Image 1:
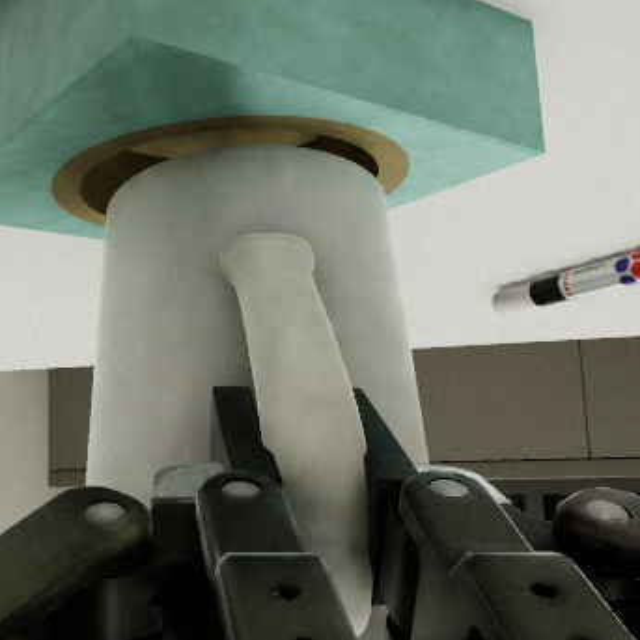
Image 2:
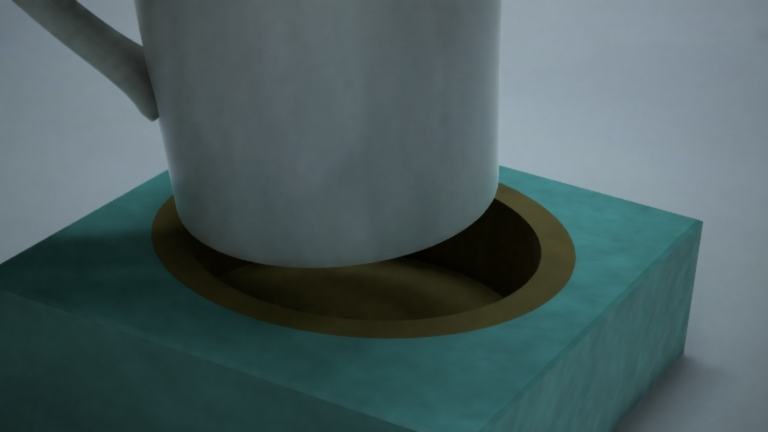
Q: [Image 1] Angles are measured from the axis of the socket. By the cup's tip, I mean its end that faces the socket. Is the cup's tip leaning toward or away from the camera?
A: It's leaning away from the camera.
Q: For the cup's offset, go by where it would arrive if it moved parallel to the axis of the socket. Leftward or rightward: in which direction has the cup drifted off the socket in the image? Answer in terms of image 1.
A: Rightward
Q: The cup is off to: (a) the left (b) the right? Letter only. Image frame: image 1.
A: b
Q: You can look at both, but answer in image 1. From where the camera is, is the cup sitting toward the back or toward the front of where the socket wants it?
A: front
